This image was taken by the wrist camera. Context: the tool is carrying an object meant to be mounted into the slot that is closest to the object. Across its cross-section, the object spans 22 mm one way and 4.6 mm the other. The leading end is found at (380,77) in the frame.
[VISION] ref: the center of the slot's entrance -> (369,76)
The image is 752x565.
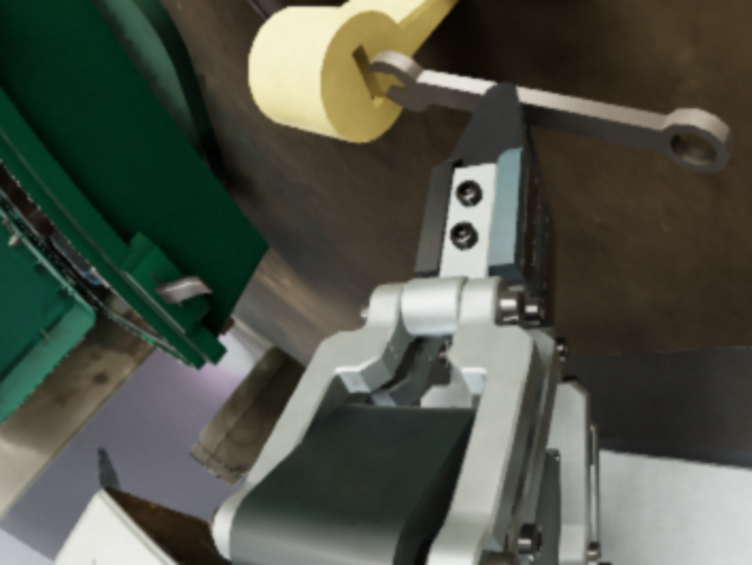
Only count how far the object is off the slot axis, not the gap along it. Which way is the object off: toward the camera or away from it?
Toward the camera, 2.1 mm.

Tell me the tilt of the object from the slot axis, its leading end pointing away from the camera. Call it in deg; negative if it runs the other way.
3

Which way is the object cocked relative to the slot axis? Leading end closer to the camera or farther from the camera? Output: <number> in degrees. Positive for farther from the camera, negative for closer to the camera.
3

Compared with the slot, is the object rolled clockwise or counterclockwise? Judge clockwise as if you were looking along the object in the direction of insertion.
Counterclockwise

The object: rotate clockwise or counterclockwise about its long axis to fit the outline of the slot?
Clockwise

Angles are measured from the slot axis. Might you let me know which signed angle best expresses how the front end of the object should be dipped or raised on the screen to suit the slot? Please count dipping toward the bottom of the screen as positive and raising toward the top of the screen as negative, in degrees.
+2°

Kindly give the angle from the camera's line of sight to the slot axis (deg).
47

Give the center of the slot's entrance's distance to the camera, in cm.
19.7 cm

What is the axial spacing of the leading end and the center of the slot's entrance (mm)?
6.6

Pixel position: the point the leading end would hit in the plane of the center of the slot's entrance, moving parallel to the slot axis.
(364,75)

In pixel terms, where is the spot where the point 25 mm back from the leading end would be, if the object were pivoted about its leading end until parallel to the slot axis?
(443,87)
